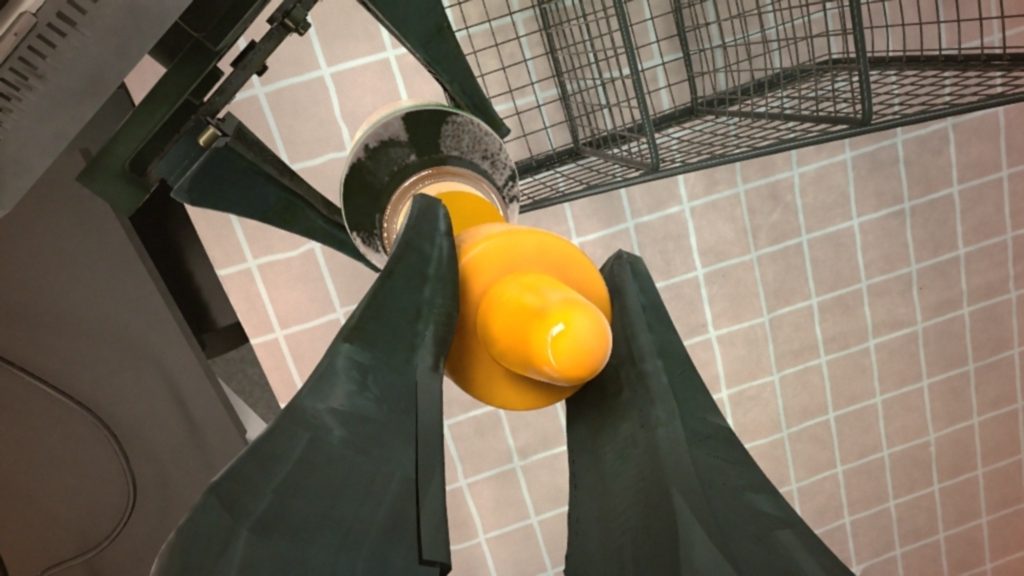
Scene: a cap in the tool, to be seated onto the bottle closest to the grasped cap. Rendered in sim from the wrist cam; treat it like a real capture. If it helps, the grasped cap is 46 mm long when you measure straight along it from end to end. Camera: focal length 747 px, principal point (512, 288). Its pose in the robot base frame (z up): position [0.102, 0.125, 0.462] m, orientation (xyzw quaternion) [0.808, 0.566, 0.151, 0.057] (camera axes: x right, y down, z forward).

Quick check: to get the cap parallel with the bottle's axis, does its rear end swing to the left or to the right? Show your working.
Leading end at (499, 308)
30 mm back along its center line: (543, 330)
If it were straight, that would be at (532, 367)
The difference has a component of 11.2 px to the right
At about 6.67 px/mm, that's 11.2 / 6.67 = 1.7 mm
Its rear end leans asin(1.7 / 30) = 3° that way, so its leading end points to the left
Final answer: left
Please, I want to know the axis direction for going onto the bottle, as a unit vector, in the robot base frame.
[0.00, 0.00, -1.00]
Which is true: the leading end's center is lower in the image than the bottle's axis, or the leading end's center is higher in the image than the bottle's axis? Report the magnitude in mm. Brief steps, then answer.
Leading end at (499, 308), bottle at (455, 246)
Gap along the axis ≈ 33.9 mm
Pushed straight on, it lands at (475, 265)
Its miss has a component of 19.5 px toward the bottom of the picture
Scale that way ≈ 4.29 px/mm
Offset = 19.5 / 4.29 = 4.5 mm
Final answer: lower, 4.5 mm
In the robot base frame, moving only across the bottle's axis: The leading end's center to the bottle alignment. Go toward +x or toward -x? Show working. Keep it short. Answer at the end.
Move to the right ≈ -4.3 mm, along [0.32, 0.95, 0.00]
Move toward the bottom of the picture ≈ -4.5 mm, along [0.95, -0.32, 0.00]
x: -4.3 × 0.32 + -4.5 × 0.95 = -5.7 mm
Final answer: -x
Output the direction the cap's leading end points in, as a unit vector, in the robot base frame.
[0.15, -0.11, -0.98]
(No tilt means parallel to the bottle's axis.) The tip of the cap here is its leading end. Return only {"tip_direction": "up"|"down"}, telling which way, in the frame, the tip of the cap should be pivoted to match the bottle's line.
{"tip_direction": "up"}
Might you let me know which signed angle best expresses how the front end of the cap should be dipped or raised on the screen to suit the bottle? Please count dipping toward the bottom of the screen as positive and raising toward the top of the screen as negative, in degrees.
-10°
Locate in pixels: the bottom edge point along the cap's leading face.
(503, 392)
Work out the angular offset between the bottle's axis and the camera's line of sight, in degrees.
14°
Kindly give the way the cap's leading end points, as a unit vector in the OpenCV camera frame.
[-0.23, -0.08, 0.97]
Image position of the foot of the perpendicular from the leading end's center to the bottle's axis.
(476, 285)
